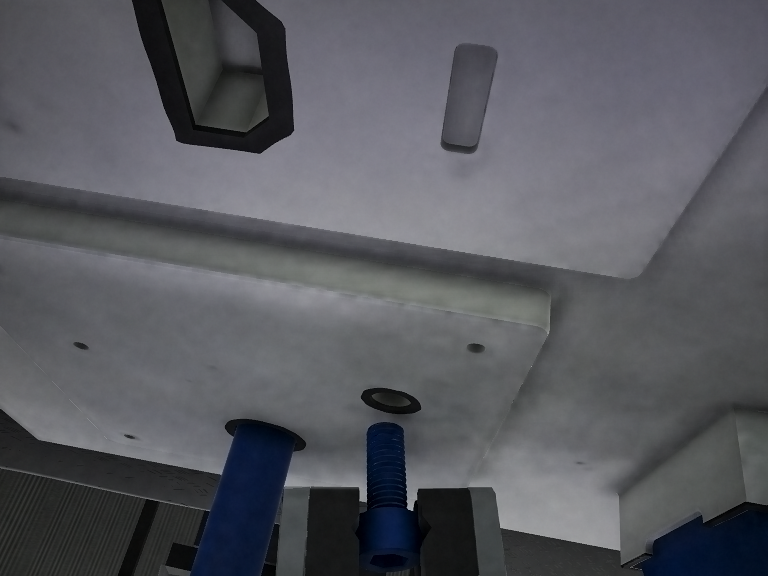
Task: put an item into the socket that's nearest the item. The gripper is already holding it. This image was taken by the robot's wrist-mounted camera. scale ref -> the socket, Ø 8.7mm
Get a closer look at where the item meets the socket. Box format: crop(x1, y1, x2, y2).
crop(290, 346, 520, 576)
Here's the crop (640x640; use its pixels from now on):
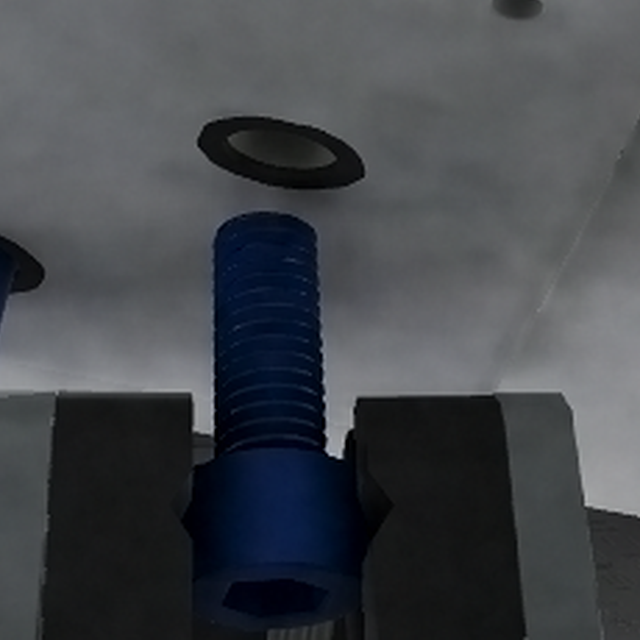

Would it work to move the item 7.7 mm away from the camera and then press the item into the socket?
Not yet. That move goes the wrong way. Tilt the item's back end 11 deg left and 10 deg away from the camera, pivoting on its leading end. Shift the item 7.7 mm toward the camera. Then push it straight in.
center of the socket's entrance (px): (280, 155)
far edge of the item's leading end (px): (261, 262)
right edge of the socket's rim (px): (337, 166)
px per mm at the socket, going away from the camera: 5.2
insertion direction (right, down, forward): [0.17, -0.82, 0.54]
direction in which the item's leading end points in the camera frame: [-0.02, -0.73, 0.68]
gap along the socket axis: 3.6 mm
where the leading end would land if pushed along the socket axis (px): (272, 192)
